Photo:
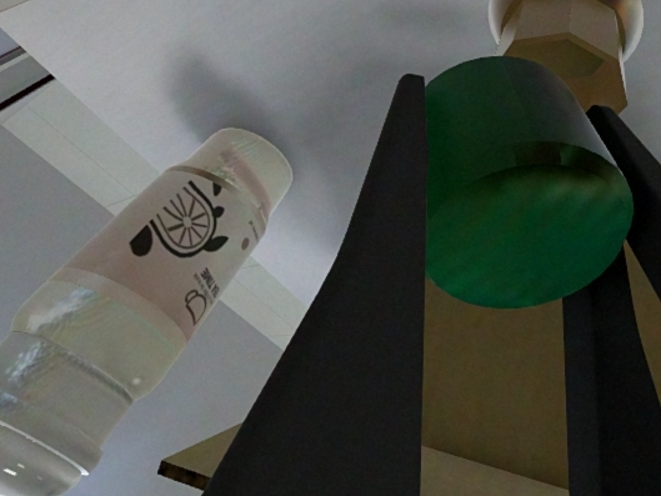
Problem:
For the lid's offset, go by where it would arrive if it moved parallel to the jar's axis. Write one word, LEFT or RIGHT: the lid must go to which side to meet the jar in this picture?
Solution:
RIGHT
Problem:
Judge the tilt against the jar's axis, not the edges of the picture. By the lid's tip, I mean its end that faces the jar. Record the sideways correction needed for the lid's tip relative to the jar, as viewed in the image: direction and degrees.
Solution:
Right, 21°
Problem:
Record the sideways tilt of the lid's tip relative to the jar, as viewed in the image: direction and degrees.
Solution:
Left, 21°
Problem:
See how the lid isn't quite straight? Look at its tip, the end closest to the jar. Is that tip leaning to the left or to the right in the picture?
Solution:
Left
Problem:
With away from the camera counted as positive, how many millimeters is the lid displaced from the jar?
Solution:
3.1 mm
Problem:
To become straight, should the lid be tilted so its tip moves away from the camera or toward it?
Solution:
It should be tilted so its tip moves toward the camera.
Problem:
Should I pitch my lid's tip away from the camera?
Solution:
No.
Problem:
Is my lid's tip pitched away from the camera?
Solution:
Yes.
